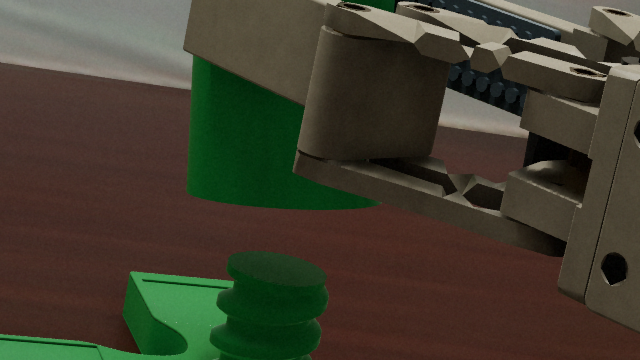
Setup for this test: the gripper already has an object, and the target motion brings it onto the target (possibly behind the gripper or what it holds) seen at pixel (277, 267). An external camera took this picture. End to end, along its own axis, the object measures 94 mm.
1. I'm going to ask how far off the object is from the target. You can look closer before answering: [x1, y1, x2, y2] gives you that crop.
[100, 30, 430, 360]
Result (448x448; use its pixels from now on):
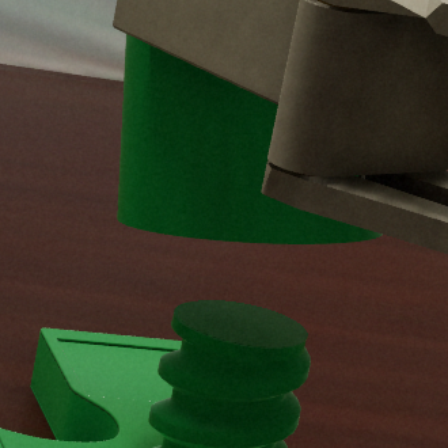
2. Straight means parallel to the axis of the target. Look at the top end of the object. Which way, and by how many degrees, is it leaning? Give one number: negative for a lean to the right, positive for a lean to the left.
+8°
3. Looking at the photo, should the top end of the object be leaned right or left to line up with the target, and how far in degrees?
Right, 8°
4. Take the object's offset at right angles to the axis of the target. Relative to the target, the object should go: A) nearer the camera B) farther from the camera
A
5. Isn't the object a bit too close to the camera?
No
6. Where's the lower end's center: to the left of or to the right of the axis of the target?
Left
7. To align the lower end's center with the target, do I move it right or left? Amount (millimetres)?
Right, 1 mm
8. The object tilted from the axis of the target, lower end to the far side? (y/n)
No
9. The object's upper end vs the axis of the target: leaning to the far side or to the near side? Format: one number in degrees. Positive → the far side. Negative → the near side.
8
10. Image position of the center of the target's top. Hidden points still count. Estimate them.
[240, 323]
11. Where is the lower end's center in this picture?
[250, 224]
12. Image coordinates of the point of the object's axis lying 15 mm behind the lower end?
[255, 130]
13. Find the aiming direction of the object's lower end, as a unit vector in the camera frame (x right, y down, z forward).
[-0.06, 0.99, 0.12]
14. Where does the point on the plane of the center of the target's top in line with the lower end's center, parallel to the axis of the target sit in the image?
[232, 317]
